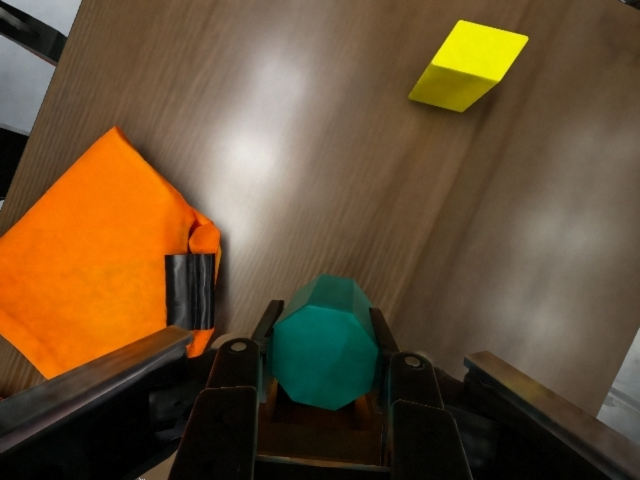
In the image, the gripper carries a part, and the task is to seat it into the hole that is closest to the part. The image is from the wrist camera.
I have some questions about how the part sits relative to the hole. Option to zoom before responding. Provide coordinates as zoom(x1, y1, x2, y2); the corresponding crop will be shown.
zoom(190, 210, 460, 480)
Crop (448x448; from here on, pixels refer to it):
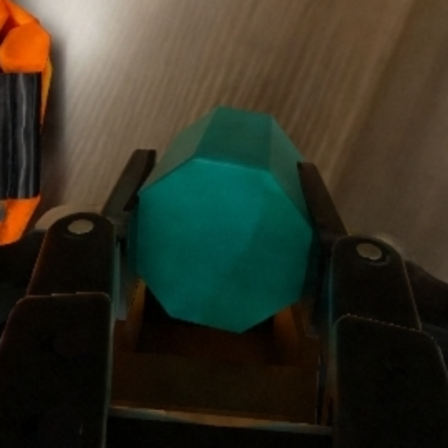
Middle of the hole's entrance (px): [212, 300]
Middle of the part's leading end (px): [217, 269]
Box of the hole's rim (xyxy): [117, 253, 305, 368]
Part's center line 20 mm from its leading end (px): [228, 197]
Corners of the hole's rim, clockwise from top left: [148, 253], [279, 265], [305, 368], [117, 350]
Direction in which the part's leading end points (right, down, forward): [-0.14, 0.98, 0.16]
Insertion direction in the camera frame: [-0.09, 1.00, 0.04]
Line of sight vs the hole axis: 59 degrees
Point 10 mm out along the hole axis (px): [216, 264]
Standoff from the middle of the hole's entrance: 11 mm
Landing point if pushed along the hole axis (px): [213, 311]
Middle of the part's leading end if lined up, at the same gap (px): [216, 259]

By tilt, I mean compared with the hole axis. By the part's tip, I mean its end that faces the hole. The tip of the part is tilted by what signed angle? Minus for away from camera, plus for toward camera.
-7°

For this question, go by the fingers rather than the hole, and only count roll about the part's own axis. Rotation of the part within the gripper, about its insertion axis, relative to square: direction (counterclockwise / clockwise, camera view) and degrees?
clockwise, 6°

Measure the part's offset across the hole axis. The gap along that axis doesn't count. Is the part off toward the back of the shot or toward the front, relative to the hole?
Toward the front

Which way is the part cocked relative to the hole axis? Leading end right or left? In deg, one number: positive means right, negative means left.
-3

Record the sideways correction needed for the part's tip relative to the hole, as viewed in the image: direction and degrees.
Right, 3°

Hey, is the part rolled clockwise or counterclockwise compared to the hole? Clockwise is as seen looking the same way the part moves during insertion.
Clockwise

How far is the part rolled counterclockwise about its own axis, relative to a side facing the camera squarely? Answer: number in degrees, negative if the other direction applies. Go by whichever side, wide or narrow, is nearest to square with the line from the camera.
-2
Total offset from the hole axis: 5 mm
